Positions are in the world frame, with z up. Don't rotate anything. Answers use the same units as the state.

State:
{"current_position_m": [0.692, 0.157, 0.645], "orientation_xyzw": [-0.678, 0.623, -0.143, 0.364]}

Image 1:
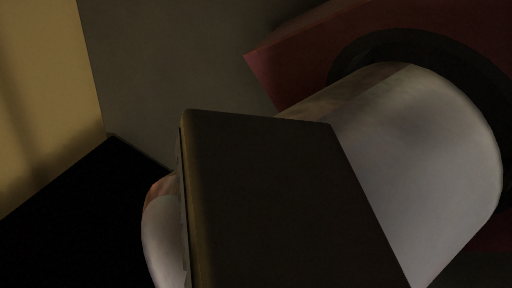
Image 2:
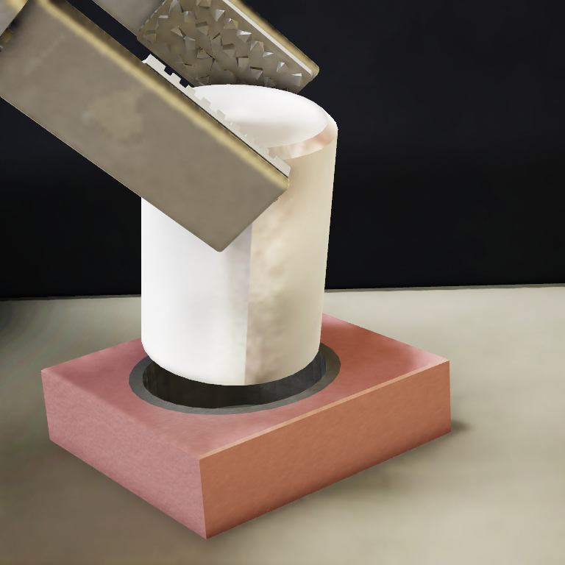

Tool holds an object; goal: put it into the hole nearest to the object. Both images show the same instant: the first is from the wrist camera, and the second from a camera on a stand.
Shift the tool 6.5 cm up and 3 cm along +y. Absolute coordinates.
[0.692, 0.187, 0.710]
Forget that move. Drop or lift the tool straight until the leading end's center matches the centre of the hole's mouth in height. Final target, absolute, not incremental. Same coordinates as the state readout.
[0.692, 0.157, 0.638]
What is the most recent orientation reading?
[-0.678, 0.623, -0.143, 0.364]
